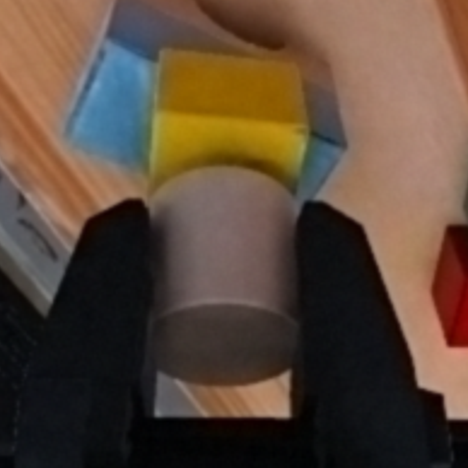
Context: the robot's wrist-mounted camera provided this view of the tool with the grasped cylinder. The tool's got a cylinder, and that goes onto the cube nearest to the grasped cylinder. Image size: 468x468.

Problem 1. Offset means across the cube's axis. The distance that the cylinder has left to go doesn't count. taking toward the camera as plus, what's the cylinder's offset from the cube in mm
-3.2 mm
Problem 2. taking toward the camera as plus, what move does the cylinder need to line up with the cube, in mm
+3.2 mm
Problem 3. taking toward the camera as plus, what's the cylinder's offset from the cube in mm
-3.2 mm
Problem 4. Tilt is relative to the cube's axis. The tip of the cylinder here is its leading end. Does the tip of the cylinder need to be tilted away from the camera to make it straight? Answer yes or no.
yes
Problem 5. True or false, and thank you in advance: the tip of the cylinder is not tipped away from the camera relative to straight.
True
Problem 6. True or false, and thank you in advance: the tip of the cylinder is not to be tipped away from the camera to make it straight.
False
